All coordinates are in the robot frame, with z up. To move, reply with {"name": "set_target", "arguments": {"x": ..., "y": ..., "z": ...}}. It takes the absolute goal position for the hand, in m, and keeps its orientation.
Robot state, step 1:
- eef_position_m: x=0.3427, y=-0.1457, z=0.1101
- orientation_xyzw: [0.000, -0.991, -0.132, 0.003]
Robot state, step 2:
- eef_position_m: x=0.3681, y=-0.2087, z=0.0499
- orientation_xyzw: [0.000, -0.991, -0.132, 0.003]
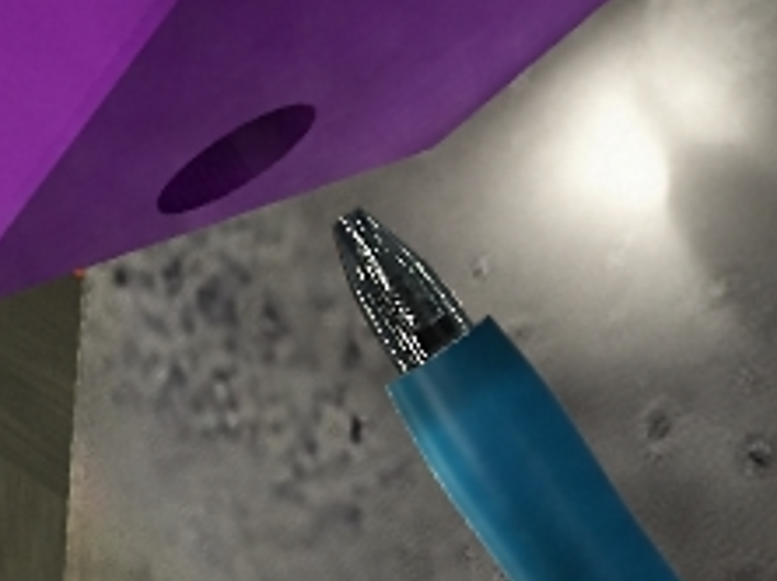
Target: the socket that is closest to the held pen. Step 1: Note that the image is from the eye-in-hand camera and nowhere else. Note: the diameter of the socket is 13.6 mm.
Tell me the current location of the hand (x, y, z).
x=0.3681, y=-0.2087, z=0.0499
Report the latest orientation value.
[0.000, -0.991, -0.132, 0.003]
